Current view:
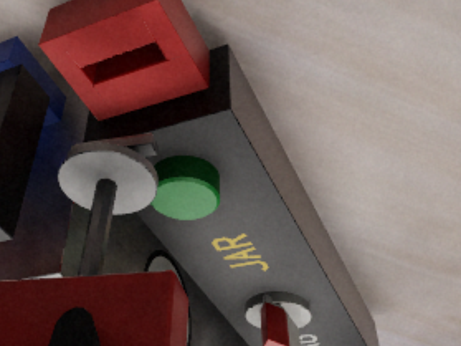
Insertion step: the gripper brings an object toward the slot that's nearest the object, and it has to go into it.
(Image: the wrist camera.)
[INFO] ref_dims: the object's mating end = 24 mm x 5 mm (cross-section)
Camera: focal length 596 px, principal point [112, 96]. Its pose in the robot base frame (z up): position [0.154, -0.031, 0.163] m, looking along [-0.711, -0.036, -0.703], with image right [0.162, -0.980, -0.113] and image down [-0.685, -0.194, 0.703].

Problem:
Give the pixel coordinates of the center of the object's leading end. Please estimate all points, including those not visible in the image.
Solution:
[115, 141]

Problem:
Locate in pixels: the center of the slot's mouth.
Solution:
[122, 64]

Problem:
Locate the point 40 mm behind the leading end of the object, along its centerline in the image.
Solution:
[90, 271]

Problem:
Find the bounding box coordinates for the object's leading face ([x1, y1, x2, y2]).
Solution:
[73, 130, 158, 152]

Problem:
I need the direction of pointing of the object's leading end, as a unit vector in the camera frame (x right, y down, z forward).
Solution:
[0.15, -0.68, 0.72]

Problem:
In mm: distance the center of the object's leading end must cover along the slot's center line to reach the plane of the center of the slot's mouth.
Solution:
34 mm

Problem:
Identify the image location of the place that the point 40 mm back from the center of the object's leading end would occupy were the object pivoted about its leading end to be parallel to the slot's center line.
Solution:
[95, 274]

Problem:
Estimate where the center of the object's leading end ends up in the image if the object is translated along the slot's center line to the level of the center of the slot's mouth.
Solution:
[127, 59]

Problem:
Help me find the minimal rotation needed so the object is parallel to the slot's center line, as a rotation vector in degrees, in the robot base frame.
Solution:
[2, -1, 0]

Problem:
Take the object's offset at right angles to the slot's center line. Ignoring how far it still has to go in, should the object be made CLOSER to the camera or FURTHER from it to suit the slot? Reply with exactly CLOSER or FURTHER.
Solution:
FURTHER

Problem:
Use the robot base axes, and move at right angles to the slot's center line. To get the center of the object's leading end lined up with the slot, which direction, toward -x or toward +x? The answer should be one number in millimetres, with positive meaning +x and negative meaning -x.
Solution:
-3

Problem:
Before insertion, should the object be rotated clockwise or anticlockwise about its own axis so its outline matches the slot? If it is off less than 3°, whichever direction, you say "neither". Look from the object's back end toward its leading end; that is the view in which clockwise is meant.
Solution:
anticlockwise

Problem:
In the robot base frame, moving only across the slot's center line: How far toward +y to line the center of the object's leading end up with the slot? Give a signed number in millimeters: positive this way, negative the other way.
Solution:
1

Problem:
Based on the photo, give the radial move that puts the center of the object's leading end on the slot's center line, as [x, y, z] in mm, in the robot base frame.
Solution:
[-2.5, 0.9, 0.0]

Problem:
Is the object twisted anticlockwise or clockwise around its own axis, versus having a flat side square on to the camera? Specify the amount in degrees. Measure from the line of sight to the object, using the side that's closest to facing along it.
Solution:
anticlockwise, 27.4°

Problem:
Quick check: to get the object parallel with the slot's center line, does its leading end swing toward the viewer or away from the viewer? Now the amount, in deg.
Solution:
toward, 1.2°
